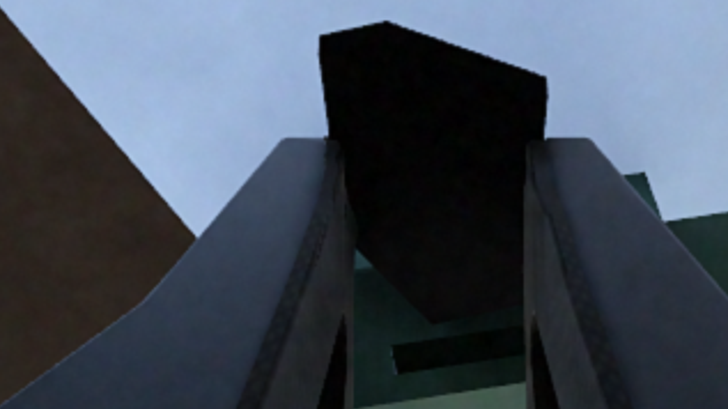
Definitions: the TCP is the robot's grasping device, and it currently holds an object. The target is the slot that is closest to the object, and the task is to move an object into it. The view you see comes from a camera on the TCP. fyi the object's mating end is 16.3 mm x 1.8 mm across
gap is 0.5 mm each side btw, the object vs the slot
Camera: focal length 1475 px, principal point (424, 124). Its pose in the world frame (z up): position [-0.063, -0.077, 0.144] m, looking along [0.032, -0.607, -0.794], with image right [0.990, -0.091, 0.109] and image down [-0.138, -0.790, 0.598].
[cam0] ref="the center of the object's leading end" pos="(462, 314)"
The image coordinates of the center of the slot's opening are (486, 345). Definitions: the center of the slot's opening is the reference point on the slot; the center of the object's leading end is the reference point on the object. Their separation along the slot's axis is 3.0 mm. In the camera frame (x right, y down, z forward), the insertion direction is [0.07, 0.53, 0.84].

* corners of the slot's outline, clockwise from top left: (390, 345), (577, 316), (583, 345), (394, 374)
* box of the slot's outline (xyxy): [390, 316, 583, 374]
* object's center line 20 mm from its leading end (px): (428, 179)
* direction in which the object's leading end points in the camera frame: [0.15, 0.63, 0.76]
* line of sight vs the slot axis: 24°
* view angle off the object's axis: 33°
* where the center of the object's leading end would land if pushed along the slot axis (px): (464, 327)
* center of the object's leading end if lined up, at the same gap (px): (485, 331)
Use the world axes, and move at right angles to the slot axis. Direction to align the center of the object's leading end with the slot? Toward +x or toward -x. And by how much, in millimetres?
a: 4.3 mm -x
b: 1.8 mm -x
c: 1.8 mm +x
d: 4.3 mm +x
c
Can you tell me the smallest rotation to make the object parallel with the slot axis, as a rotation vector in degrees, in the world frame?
[8, 1, -3]
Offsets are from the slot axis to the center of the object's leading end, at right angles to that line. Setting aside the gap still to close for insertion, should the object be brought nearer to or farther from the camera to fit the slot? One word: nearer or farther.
nearer
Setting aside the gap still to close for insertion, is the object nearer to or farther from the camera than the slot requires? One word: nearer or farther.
farther
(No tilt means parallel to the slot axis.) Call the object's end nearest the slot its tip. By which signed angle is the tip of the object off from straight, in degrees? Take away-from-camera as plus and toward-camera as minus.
-8°
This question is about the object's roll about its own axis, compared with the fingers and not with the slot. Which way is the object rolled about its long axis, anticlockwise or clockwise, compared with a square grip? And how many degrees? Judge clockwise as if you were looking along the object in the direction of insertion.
0°
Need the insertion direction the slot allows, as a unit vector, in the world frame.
[0.03, -0.94, -0.34]
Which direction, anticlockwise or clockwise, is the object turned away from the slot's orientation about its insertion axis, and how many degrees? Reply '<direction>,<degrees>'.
clockwise,7
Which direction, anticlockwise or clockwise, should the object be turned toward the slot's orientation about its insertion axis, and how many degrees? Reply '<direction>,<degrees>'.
anticlockwise,7
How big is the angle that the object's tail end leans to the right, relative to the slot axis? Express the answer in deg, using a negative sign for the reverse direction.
-4
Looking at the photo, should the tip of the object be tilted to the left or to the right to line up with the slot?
To the left.
